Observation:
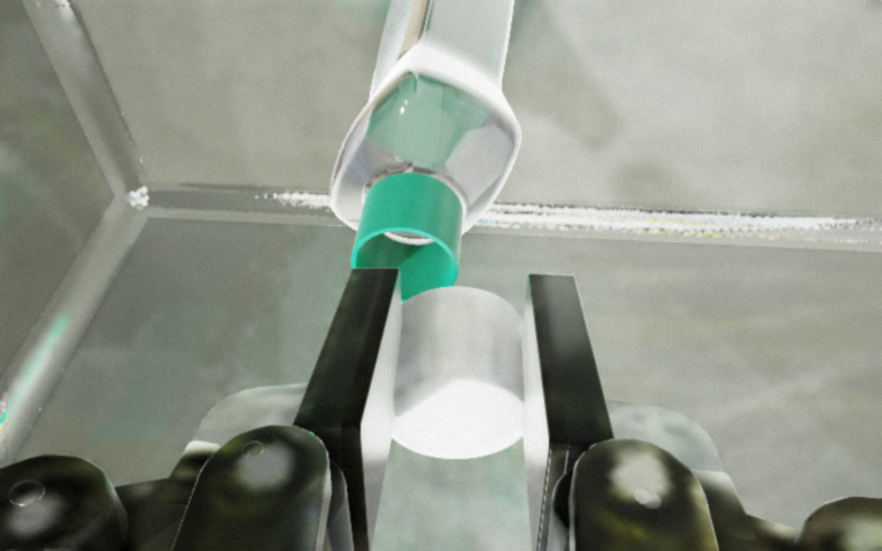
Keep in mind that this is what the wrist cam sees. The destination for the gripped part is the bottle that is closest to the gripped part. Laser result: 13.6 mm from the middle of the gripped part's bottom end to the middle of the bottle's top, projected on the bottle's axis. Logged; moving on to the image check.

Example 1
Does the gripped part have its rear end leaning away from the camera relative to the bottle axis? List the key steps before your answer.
If it were straight, the gripped part would be seen about 52° from end-on
It's seen about 50° from end-on
Its rear end leans 52 - 50 = 2° toward the camera, so its leading end points away from the camera
Final answer: No

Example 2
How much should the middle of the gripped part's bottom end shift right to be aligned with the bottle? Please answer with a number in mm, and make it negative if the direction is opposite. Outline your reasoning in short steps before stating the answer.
Leading end at (455, 332), bottle at (404, 267)
Gap along the axis ≈ 13.6 mm
Pushed straight on, it lands at (460, 275)
Its miss has a component of 56.2 px right
Scale that way ≈ 5.36 px/mm
Offset = 56.2 / 5.36 = 10.5 mm
Final answer: -10.5

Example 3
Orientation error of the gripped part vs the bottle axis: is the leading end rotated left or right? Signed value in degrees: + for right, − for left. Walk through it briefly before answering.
Leading end at (455, 332)
10 mm back along its center line: (456, 379)
If it were straight, that would be at (451, 380)
The difference has a component of 4.3 px right
At about 6.15 px/mm, that's 4.3 / 6.15 = 0.7 mm
Its rear end leans asin(0.7 / 10) = 4° that way, so its leading end points left
Final answer: -4
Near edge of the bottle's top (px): (407, 227)
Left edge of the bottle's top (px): (350, 261)
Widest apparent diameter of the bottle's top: 108 px
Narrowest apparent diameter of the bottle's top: 74 px
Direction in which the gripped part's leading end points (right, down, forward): [0.00, -0.71, 0.70]
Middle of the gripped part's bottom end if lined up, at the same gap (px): (395, 324)
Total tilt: 4°
